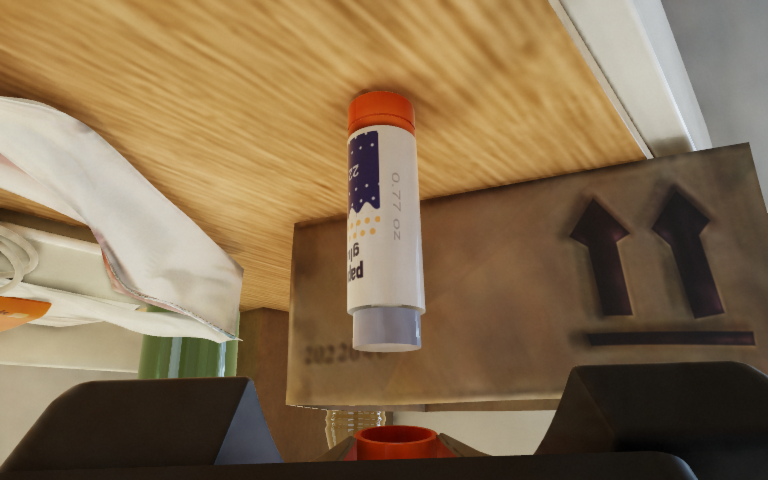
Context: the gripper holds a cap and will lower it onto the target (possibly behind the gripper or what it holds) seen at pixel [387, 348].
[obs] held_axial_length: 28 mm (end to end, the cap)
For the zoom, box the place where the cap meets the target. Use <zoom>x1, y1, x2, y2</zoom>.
<zoom>320, 320, 480, 480</zoom>
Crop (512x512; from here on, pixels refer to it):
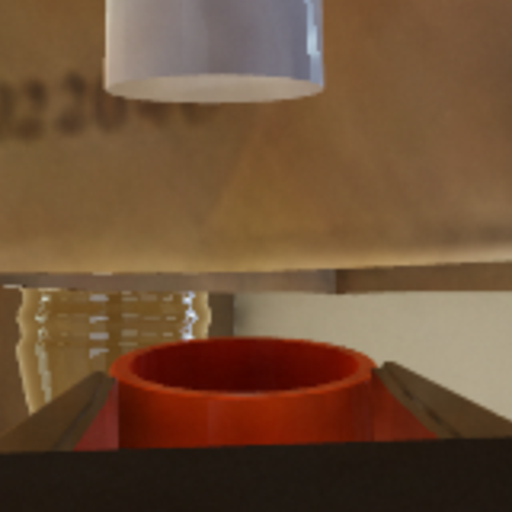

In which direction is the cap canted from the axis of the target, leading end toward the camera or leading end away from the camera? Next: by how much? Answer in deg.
Toward, 10 degrees
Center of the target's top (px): (214,90)
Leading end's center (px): (243,364)
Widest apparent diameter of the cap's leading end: 267 px
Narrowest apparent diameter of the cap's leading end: 62 px
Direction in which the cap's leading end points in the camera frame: [-0.01, -0.99, 0.17]
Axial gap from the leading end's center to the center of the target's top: 25.8 mm
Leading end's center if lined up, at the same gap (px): (216,368)
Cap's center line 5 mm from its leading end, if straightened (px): (244,418)
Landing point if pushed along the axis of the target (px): (240,102)
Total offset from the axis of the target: 10.8 mm
